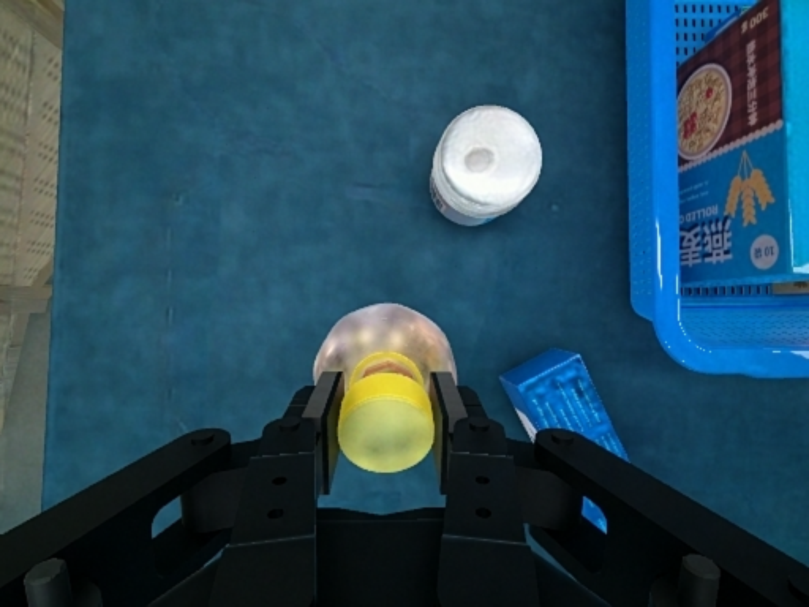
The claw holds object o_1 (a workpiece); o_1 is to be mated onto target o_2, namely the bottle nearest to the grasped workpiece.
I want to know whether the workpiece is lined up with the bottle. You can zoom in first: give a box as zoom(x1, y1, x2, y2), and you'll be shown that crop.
zoom(320, 300, 500, 480)
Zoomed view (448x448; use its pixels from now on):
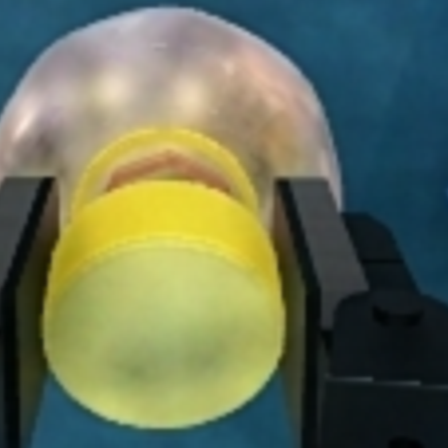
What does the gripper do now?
Swing the workpiece's rear end 24° up in the image, pivoting on its leading end. Then slide it straight on.
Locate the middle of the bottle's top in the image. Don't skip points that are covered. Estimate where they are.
(165, 238)
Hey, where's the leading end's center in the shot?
(163, 271)
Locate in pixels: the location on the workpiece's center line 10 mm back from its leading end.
(164, 320)
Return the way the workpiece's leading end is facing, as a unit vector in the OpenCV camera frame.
[-0.04, -0.41, 0.91]
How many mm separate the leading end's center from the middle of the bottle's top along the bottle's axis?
Hard to tell from nearly end-on: roughly 15 to 34 mm. A look from the side would settle it.
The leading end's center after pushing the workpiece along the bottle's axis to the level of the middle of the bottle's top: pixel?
(162, 240)
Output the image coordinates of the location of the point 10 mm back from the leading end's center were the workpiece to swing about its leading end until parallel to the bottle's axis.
(164, 288)
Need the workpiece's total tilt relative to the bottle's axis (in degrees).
24°
